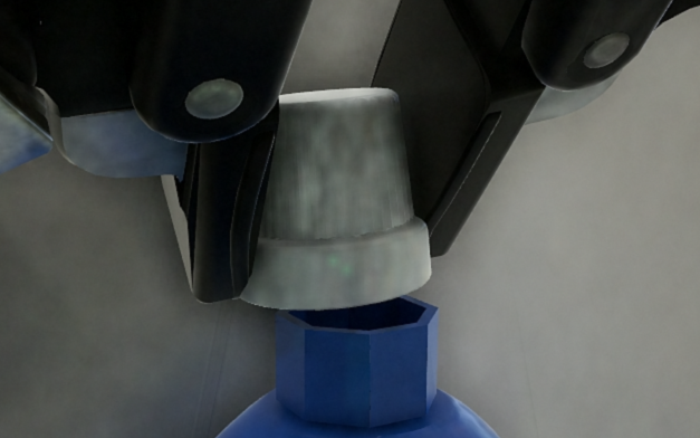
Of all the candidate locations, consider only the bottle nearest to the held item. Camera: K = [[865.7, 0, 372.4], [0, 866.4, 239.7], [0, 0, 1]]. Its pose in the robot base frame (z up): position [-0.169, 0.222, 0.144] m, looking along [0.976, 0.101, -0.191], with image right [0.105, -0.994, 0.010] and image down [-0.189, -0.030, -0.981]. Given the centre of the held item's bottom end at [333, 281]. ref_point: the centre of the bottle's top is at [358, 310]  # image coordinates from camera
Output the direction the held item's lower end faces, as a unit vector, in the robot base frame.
[0.06, -0.09, -0.99]
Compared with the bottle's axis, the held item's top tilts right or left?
Left
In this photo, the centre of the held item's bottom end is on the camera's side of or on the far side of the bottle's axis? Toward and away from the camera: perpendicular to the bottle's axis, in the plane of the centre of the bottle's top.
Far side
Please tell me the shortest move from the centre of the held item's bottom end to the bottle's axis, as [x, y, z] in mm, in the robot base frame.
[-5.1, -4.0, 0.0]
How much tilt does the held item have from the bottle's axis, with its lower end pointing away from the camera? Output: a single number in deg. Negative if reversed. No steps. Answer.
3
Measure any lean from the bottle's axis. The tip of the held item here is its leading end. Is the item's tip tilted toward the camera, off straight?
No.
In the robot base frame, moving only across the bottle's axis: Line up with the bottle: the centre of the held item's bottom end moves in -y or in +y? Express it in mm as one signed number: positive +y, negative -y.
-4.0
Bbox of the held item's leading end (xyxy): [234, 255, 431, 314]
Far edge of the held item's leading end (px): [333, 256]
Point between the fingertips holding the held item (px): [307, 224]
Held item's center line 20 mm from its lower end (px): [317, 125]
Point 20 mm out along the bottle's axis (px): [359, 146]
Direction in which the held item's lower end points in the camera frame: [0.09, 0.97, 0.24]
